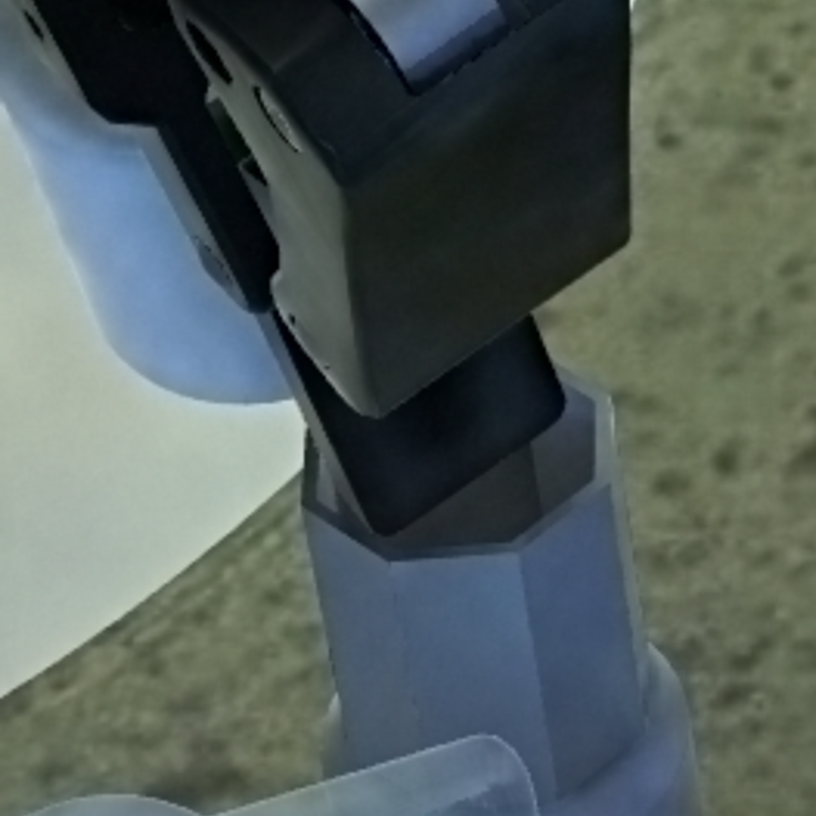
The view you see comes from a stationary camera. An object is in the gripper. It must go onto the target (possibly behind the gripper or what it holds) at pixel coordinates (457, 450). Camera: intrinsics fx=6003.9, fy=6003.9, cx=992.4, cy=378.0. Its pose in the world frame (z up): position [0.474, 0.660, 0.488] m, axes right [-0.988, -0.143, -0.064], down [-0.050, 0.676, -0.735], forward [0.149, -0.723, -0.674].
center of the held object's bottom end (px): (278, 262)
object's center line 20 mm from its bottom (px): (220, 118)
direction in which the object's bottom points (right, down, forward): [0.16, 0.62, 0.77]
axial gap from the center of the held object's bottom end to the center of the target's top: 15.7 mm
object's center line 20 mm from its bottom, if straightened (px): (245, 92)
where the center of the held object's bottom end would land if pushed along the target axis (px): (302, 390)

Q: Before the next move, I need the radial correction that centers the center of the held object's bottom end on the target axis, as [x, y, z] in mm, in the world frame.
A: [-16.0, 6.9, 0.0]

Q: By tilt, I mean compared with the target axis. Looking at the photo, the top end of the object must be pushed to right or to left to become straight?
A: right

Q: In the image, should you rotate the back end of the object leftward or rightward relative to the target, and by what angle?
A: Rightward, 7°

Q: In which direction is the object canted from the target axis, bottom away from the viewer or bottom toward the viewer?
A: away

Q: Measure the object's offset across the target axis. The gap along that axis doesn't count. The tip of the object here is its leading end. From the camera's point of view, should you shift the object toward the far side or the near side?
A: The near side

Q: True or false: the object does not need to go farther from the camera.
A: True
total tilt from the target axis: 10°
